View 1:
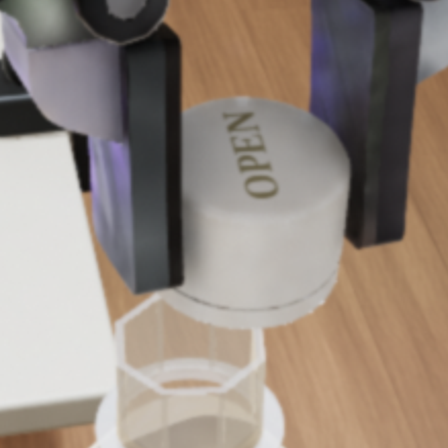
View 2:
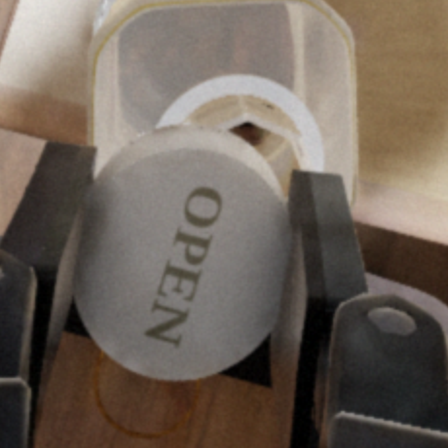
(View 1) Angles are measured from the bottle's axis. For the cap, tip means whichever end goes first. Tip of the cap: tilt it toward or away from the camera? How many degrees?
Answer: Toward, 2.5°

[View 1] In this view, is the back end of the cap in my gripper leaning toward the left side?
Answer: No

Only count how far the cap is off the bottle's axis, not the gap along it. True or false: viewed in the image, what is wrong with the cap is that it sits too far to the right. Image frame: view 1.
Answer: True

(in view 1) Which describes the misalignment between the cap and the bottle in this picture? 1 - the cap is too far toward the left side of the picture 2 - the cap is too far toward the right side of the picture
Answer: 2

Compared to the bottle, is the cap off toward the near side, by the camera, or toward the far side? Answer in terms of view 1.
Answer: Toward the far side, 6.4 mm.

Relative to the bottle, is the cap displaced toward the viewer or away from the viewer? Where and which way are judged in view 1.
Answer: Away from the viewer

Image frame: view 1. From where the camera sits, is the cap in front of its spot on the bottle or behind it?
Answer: behind
